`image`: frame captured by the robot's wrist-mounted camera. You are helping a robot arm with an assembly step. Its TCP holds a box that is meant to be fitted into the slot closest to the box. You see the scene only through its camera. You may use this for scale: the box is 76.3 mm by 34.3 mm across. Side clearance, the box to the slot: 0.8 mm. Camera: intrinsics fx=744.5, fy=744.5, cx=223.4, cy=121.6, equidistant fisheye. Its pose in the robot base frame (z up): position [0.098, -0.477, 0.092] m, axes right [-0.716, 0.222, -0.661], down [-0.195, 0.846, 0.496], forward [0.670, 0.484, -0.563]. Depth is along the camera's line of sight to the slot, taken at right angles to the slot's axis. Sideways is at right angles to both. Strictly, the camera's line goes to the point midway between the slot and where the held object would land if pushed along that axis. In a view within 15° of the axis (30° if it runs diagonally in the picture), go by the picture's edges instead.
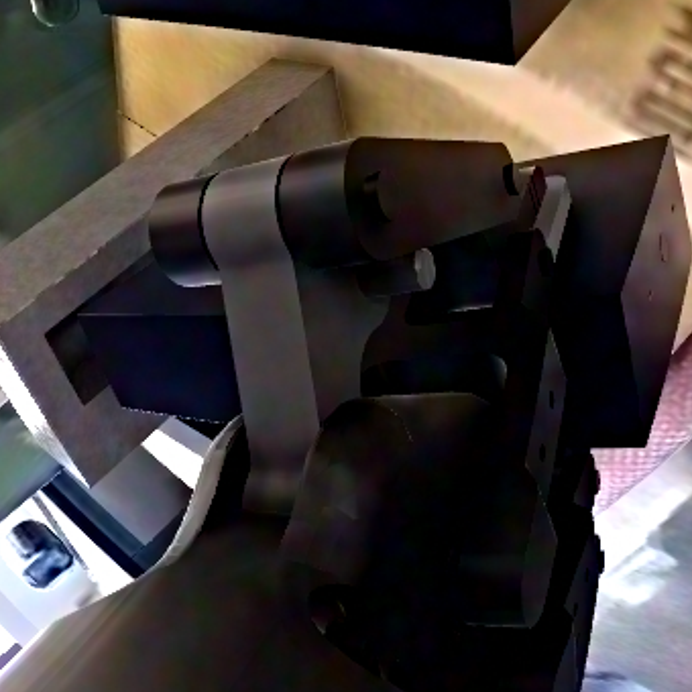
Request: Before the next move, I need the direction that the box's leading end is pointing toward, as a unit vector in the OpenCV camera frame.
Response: [-0.71, 0.19, 0.68]

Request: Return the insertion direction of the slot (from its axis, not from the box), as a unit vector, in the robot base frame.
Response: [1.00, 0.04, 0.00]

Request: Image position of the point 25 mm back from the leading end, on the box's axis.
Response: [233, 301]

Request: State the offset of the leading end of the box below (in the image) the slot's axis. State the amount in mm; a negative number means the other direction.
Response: -5.2

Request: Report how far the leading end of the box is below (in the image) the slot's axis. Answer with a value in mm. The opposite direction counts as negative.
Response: -5.2

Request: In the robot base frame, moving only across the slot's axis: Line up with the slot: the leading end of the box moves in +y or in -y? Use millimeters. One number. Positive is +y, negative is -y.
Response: +4.4

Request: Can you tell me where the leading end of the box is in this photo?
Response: [179, 302]

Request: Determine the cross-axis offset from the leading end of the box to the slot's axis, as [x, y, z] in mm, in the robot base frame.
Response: [-0.2, 4.4, 3.4]

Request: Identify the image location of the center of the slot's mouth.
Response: [147, 302]

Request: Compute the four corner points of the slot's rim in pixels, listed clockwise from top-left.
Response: [43, 334], [209, 201], [233, 275], [83, 406]

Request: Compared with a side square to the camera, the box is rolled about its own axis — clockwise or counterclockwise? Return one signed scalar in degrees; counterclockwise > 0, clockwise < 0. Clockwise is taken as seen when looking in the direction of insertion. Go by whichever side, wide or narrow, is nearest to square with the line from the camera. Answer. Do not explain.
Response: +29

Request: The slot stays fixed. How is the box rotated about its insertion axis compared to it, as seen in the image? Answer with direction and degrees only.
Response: clockwise 10 degrees

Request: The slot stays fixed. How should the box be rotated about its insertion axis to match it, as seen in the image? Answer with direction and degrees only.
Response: counterclockwise 10 degrees

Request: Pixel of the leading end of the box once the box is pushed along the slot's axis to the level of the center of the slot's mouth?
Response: [150, 287]

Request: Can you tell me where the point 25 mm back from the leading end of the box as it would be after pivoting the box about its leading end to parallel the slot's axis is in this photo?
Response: [233, 328]

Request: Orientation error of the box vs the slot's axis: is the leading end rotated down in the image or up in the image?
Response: Down

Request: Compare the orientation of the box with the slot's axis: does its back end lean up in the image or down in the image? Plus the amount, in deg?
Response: 18° up
